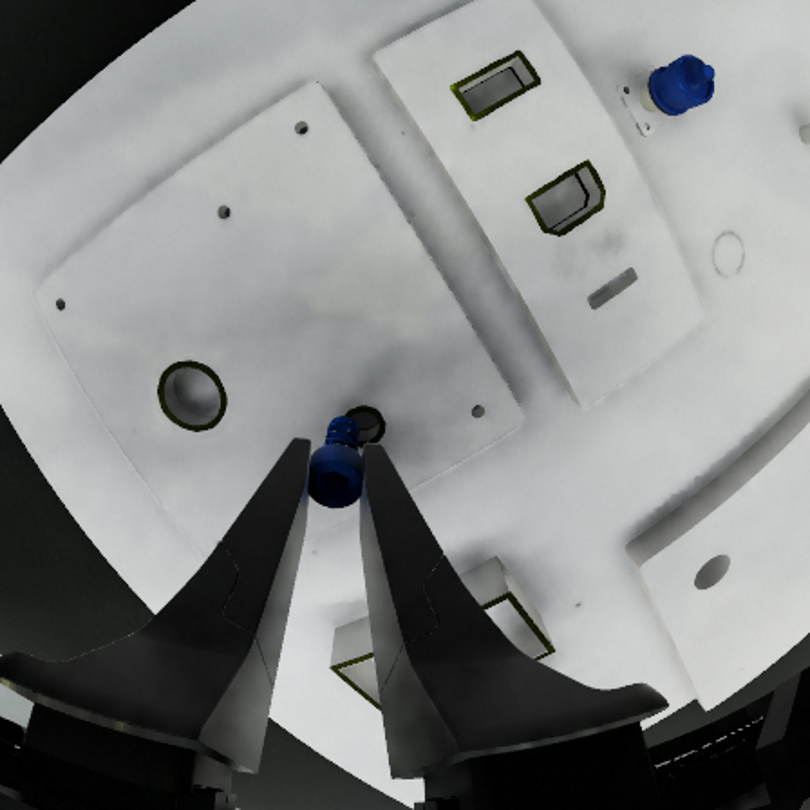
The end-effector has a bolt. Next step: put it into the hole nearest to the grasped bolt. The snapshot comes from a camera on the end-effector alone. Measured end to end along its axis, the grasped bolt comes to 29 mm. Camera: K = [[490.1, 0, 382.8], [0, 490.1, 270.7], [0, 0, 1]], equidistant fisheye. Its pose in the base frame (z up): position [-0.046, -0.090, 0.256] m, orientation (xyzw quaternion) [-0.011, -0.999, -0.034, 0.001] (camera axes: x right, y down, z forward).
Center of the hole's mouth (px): (363, 427)
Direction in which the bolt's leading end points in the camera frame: [0.00, -0.13, 0.99]
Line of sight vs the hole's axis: 22°
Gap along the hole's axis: 4.5 mm
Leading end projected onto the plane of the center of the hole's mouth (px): (345, 422)
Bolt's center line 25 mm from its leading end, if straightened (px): (335, 471)
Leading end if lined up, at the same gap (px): (362, 433)

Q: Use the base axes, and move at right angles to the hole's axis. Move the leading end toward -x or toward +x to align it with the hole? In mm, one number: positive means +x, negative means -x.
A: -4.9

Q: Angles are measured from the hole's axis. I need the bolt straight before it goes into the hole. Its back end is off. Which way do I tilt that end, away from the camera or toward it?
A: Toward the camera.

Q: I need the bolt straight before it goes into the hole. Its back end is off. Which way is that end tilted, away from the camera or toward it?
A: Away from the camera.

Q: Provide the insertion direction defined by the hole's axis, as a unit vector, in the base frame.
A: [0.00, 0.00, -1.00]

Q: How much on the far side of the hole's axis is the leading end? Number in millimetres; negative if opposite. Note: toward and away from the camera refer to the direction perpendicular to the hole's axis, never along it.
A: -0.5

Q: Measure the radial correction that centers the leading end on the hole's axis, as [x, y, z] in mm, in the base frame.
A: [-4.9, 1.3, 0.0]

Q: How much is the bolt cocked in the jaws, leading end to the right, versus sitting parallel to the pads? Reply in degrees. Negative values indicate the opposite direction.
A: 4

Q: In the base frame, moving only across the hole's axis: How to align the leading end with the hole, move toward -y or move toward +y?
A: +y
